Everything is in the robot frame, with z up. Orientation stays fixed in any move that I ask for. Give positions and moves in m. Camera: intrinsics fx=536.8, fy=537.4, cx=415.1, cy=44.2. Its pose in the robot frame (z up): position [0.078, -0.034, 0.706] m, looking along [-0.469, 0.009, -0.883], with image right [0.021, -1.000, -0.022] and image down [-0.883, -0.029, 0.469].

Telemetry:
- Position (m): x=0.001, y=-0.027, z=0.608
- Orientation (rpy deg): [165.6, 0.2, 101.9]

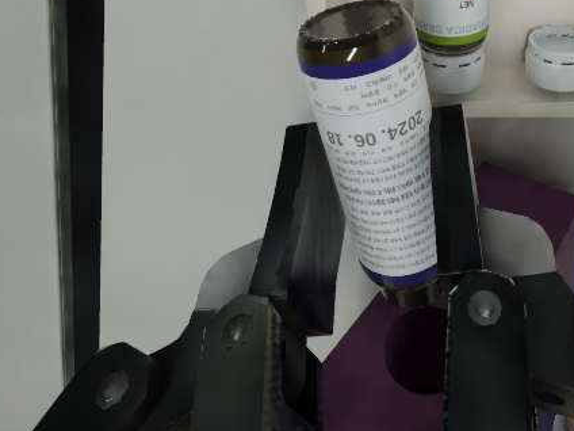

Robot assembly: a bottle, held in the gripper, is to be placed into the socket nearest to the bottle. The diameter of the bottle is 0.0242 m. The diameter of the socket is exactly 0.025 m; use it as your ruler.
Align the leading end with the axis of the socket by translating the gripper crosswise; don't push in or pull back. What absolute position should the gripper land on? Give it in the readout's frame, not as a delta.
x=0.001, y=-0.029, z=0.607
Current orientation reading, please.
[165.6, 0.2, 101.9]
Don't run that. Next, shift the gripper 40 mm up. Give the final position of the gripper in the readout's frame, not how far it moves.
x=0.001, y=-0.027, z=0.648
